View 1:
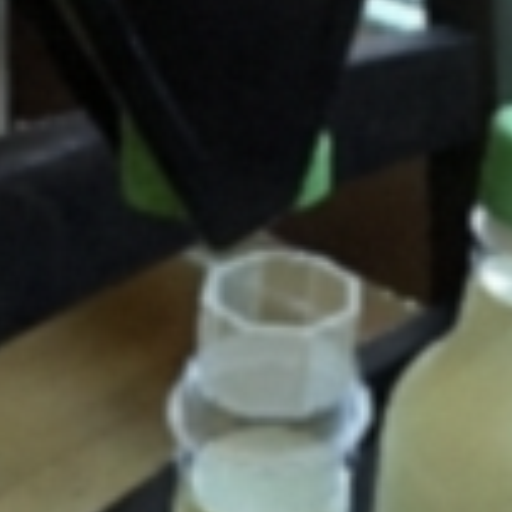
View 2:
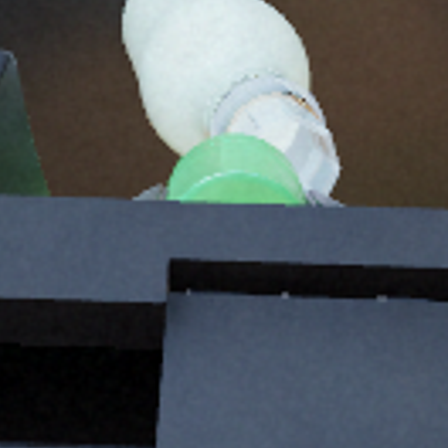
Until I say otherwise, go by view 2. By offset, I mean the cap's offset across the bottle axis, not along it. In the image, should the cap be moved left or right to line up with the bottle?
Right
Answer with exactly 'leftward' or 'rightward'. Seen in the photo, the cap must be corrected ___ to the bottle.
rightward
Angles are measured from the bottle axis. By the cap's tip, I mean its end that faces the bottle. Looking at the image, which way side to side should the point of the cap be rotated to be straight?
Left
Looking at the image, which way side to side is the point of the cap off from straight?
Right
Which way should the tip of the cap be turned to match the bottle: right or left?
Left
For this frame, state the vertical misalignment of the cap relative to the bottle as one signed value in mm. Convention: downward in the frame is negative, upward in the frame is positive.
-2 mm
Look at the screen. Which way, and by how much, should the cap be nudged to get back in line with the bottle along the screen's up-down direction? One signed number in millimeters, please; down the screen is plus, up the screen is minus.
-2 mm
